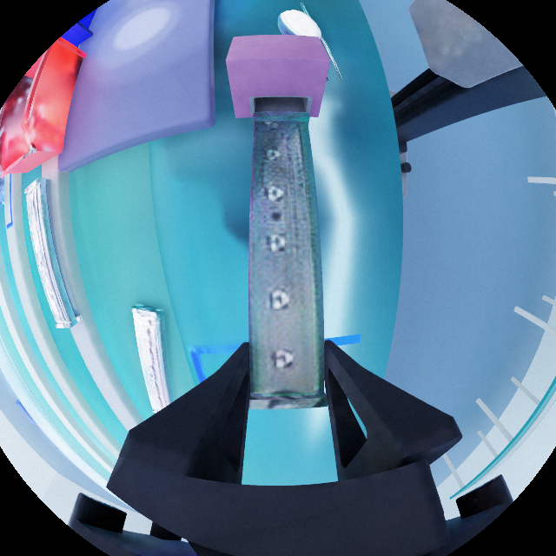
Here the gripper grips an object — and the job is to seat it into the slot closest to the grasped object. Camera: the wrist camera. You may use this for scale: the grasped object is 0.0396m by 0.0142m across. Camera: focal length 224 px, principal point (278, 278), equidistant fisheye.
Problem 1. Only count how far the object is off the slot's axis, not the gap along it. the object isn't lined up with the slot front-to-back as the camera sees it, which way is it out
forward, toward the camera
